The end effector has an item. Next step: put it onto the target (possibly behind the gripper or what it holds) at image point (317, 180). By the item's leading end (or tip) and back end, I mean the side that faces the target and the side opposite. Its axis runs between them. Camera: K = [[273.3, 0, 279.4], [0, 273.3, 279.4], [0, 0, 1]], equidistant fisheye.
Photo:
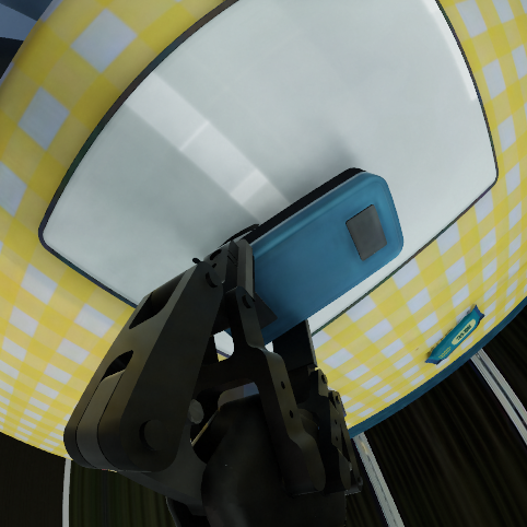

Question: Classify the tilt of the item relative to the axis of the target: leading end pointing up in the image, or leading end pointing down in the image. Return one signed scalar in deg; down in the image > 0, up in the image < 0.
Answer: 4

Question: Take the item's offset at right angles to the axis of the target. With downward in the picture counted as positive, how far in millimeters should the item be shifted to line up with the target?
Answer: -34 mm

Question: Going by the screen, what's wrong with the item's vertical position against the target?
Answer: It's low

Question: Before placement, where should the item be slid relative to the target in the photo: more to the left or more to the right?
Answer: It should be slid more to the right.

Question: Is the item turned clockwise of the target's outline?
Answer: Yes.

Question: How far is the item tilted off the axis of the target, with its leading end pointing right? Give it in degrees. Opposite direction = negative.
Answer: -3

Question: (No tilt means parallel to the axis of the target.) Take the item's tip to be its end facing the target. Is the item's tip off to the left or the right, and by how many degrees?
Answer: The left, 3°
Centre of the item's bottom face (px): x=297, y=251
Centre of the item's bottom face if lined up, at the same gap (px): x=333, y=193
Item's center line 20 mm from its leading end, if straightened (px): x=308, y=271
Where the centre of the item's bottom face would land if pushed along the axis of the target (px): x=286, y=232
